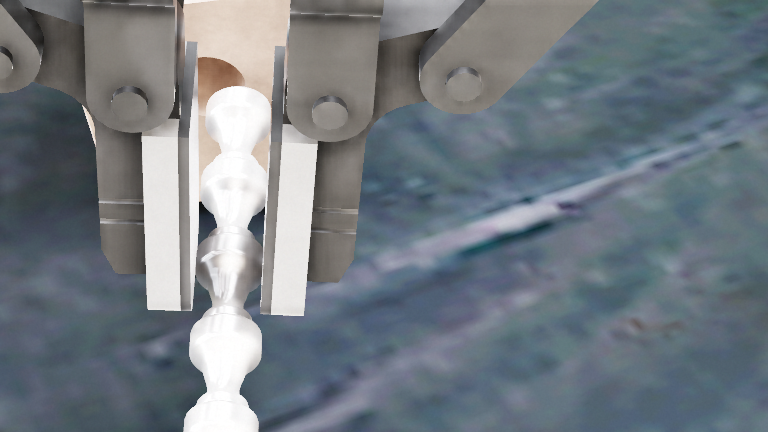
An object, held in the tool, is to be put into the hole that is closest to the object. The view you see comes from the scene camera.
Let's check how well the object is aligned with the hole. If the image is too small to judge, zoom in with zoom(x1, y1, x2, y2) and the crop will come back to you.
zoom(0, 0, 410, 410)
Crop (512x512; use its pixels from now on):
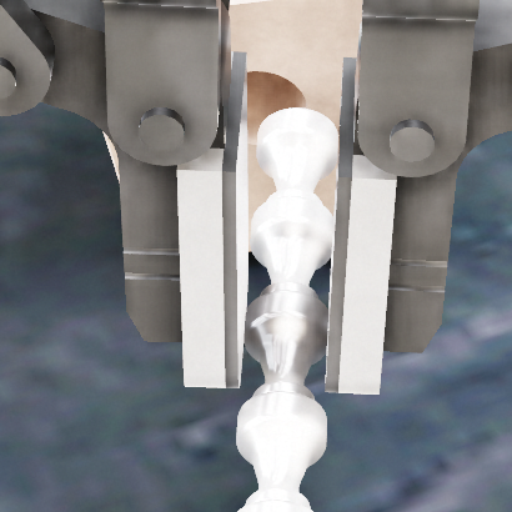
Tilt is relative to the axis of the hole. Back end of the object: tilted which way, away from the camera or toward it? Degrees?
Away from the camera, 4.7°
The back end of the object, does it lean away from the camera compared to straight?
Yes
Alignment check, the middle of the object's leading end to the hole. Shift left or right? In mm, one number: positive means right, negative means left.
-6
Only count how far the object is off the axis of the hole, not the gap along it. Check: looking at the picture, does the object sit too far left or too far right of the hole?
Too far right
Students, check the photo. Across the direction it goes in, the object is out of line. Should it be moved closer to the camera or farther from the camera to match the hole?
Farther
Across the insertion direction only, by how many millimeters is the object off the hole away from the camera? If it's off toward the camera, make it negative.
-7 mm
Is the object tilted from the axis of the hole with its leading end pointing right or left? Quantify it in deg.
Left, 1.3°
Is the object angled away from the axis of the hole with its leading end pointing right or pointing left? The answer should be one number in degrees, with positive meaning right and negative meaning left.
-1.3
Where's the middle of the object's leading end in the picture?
(298, 134)
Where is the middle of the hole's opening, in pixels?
(259, 108)
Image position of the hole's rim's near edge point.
(262, 71)
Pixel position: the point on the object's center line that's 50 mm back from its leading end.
(282, 426)
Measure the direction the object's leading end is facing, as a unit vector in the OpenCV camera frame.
[-0.01, -0.75, 0.66]
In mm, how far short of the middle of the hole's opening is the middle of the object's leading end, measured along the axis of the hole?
13 mm
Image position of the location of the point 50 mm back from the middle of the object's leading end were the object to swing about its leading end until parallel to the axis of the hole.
(275, 403)
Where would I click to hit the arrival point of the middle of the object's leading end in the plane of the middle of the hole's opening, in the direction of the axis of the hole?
(303, 74)
